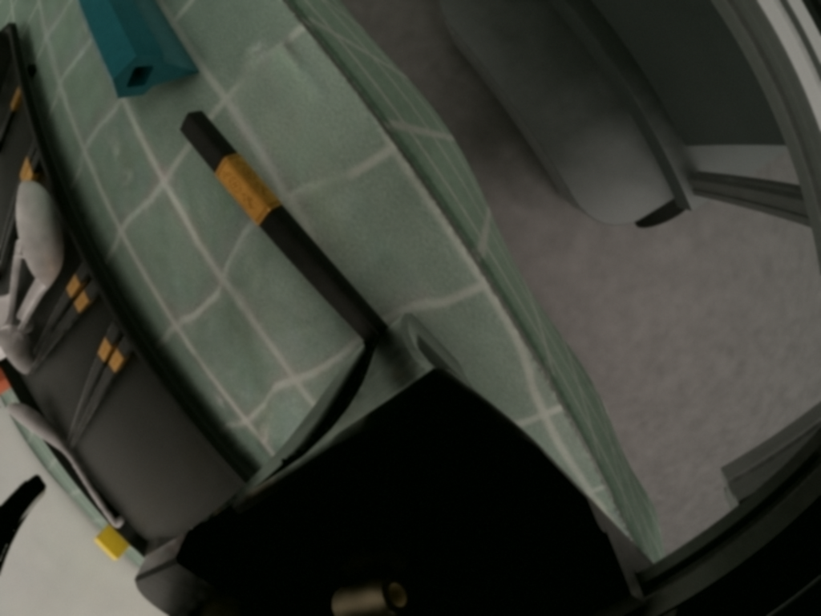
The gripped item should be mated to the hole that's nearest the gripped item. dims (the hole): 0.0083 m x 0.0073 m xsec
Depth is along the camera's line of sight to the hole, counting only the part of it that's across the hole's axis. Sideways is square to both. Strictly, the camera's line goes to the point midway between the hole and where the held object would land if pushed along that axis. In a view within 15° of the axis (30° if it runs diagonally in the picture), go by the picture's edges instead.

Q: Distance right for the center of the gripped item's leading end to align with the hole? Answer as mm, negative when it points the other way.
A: -6
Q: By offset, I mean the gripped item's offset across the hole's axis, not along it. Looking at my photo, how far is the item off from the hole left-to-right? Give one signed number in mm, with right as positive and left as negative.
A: +6 mm
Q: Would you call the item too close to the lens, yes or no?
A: Yes
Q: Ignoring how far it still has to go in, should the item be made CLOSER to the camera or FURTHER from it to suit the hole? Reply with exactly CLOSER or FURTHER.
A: FURTHER
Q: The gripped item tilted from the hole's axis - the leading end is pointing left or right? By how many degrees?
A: 6 deg left
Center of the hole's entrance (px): (140, 76)
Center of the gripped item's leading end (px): (189, 119)
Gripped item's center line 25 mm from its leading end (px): (243, 183)
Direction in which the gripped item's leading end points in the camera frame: [-0.65, -0.74, -0.18]
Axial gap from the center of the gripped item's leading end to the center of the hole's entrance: 29 mm
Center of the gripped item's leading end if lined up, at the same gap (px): (176, 142)
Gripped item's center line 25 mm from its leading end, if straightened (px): (234, 190)
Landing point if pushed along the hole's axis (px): (151, 53)
